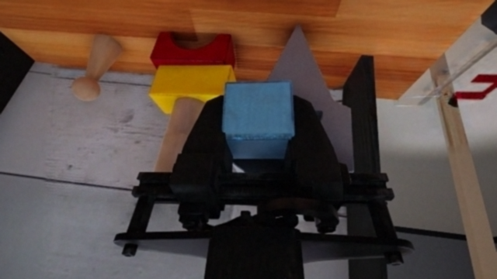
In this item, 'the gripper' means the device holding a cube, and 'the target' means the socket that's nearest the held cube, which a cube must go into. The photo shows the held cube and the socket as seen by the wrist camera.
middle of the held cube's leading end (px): (259, 134)
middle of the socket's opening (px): (291, 134)
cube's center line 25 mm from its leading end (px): (258, 112)
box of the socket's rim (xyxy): [258, 109, 322, 164]
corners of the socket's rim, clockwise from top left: (264, 109), (322, 110), (322, 164), (258, 159)
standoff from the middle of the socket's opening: 8.0 mm
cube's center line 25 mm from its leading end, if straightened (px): (253, 109)
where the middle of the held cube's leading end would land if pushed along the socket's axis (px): (261, 140)
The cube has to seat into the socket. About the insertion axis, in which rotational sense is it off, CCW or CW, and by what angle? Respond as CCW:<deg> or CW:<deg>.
CCW:6
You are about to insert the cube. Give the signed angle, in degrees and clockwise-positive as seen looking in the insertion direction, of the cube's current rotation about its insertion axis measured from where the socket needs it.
-6°
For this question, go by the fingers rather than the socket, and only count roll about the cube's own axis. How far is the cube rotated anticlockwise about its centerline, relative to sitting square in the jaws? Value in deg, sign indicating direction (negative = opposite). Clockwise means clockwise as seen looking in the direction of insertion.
0
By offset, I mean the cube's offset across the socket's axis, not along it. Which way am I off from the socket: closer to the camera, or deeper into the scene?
Closer to the camera.
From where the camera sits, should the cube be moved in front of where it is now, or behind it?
behind
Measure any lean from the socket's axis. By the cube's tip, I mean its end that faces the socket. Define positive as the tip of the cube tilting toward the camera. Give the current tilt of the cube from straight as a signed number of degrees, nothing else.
-4
